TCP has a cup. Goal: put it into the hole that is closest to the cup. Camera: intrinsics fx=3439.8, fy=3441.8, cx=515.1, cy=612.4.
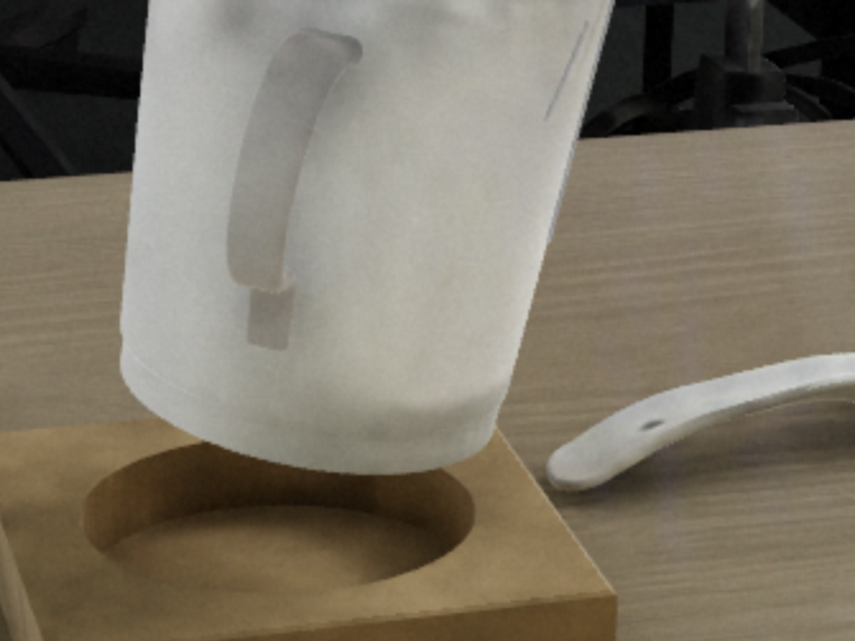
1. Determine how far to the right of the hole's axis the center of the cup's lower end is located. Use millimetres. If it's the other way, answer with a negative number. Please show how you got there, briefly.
Bottom at [308, 393], hole at [278, 510]
Gap along the axis ≈ 19.3 mm
Pushed straight in, it lands at [310, 497]
Its miss has a component of 32.1 px to the right
Scale that way ≈ 5.82 px/mm
Offset = 32.1 / 5.82 = 5.5 mm
=> 5.5
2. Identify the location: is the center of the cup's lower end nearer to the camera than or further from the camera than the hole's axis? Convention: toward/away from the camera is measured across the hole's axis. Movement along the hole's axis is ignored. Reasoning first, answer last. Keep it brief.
Bottom at [308, 393], hole at [278, 510]
Gap along the axis ≈ 19.3 mm
Pushed straight in, it lands at [310, 497]
Its miss has a component of 13.0 px further from the camera
Scale that way ≈ 2.34 px/mm
Offset = 13.0 / 2.34 = 5.6 mm
=> Further
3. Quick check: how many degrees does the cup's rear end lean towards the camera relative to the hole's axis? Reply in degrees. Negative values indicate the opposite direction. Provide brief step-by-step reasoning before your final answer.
If it were straight, the cup would be seen about 68° from end-on
It's seen about 67° from end-on
Its rear end leans 68 - 67 = 1° nearer to the camera, so its bottom points further from the camera
=> 1
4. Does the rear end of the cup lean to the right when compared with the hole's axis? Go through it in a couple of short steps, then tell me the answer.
Bottom at [308, 393]
50 mm back along its center line: [357, 116]
If it were straight, that would be at [302, 110]
The difference has a component of 54.6 px to the right
At about 6.1 px/mm, that's 54.6 / 6.1 = 9.0 mm
Its rear end leans asin(9.0 / 50) = 10° that way, so its bottom points to the left
=> Yes
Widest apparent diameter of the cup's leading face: 379 px
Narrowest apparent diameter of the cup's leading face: 144 px
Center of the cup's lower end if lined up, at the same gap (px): [275, 406]
